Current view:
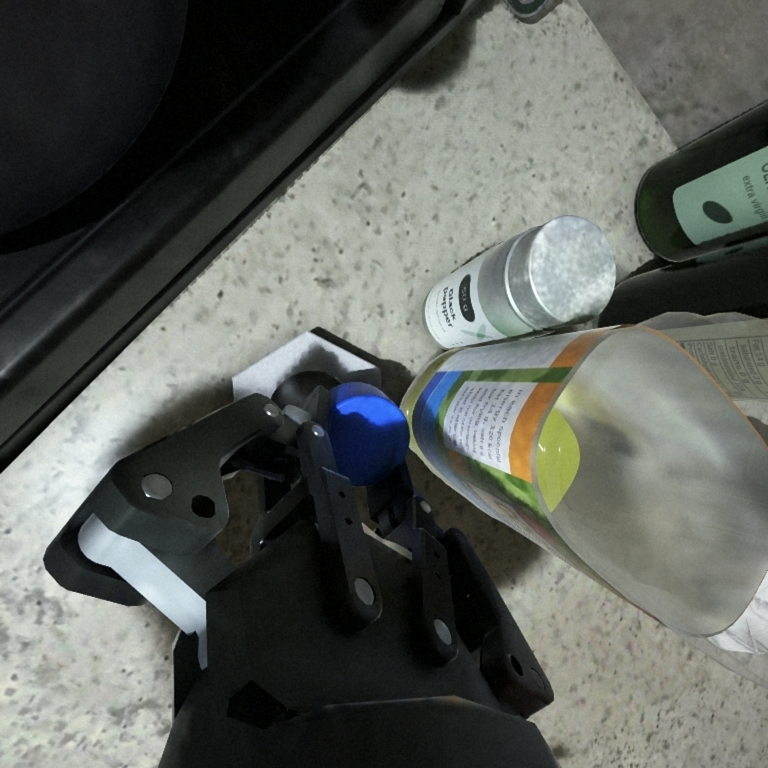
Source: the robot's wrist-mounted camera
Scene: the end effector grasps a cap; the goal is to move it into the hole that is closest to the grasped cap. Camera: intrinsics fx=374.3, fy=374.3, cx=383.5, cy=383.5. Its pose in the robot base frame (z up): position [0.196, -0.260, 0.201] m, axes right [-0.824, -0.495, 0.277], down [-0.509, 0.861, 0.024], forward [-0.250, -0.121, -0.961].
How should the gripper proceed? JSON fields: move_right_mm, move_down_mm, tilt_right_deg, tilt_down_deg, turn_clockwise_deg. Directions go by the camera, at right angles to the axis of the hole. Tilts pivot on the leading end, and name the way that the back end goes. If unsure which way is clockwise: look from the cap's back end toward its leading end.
{"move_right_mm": -17.4, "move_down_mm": -2.7, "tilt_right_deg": 0, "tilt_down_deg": -12, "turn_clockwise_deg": 0}
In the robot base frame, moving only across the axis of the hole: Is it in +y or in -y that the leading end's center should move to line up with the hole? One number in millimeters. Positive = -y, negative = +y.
-6.7
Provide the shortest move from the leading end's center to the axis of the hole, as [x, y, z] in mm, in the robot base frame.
[16.3, 6.7, 0.0]
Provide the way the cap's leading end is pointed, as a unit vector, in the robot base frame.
[0.11, -0.18, -0.98]
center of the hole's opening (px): (313, 414)
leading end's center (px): (353, 422)
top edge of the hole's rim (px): (313, 370)
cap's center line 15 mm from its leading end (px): (359, 434)
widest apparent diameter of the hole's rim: 90 px
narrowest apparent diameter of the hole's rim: 87 px
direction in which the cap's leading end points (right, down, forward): [-0.27, -0.24, 0.93]
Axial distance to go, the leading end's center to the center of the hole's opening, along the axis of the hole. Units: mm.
Can't tell exactly when looking along the axis: about 12 to 33 mm. A side view would settle it.
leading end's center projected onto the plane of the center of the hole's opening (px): (346, 418)
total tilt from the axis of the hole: 12°
